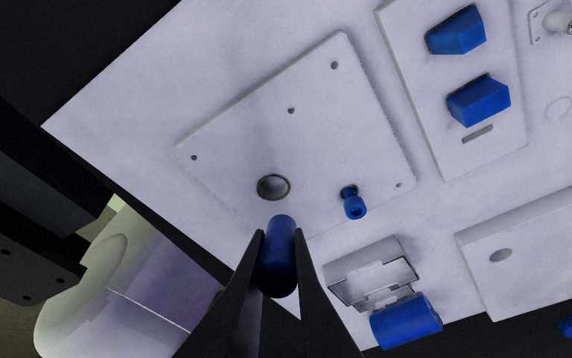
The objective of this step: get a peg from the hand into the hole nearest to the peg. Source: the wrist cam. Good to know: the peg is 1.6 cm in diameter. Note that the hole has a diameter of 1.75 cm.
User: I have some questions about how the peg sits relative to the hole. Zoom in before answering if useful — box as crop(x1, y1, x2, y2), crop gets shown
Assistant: crop(180, 88, 450, 358)
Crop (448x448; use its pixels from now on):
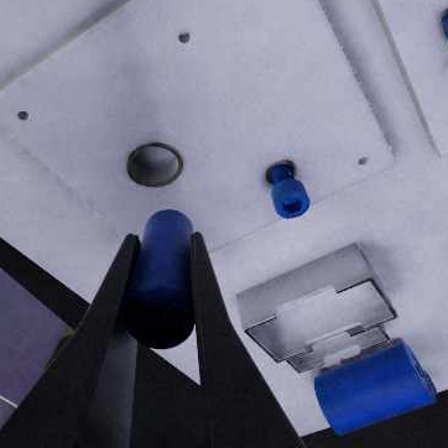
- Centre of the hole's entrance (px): (154, 166)
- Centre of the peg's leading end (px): (169, 232)
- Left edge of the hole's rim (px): (131, 167)
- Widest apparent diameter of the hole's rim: 47 px
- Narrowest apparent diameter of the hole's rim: 37 px
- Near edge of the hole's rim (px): (153, 146)
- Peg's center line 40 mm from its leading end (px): (161, 298)
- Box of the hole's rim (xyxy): [131, 147, 178, 183]
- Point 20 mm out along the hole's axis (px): (156, 202)
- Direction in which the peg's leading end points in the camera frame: [0.03, -0.23, 0.97]
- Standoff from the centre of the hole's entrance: 33.2 mm
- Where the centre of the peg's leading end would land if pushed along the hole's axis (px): (164, 167)
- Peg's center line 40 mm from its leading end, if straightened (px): (176, 347)
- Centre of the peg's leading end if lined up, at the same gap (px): (157, 230)
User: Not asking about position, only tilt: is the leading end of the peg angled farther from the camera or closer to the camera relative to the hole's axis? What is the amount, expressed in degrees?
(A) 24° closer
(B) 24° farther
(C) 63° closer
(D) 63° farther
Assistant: B
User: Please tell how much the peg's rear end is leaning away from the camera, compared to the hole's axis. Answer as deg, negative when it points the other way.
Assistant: -24
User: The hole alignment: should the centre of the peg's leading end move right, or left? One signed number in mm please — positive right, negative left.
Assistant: -3.8
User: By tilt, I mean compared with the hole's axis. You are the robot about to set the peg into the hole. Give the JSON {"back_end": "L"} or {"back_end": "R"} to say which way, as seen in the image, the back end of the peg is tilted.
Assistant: {"back_end": "L"}
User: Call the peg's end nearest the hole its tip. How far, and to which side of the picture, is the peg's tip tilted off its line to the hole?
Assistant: 4° to the right
